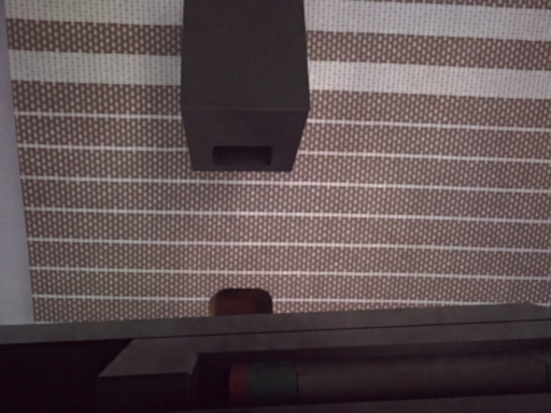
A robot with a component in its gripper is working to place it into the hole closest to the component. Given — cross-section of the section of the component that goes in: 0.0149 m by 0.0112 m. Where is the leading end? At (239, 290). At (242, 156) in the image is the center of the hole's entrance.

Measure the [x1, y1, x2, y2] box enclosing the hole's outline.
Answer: [210, 145, 274, 166]

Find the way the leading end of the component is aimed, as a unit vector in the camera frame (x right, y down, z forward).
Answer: [-0.05, -0.94, 0.34]

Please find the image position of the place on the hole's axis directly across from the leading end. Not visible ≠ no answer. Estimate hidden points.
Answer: (243, 284)

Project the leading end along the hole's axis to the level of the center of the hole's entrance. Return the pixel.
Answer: (238, 169)

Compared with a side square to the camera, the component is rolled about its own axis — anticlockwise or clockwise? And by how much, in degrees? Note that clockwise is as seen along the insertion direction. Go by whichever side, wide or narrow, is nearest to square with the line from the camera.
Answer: clockwise, 17°

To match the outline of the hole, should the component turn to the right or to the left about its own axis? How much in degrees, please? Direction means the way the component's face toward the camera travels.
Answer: left, 16°

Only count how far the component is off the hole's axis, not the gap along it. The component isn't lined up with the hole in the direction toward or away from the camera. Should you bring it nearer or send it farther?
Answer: Nearer

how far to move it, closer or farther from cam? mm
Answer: closer, 8 mm

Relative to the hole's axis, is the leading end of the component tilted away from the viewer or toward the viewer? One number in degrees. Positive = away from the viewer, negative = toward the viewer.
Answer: 1
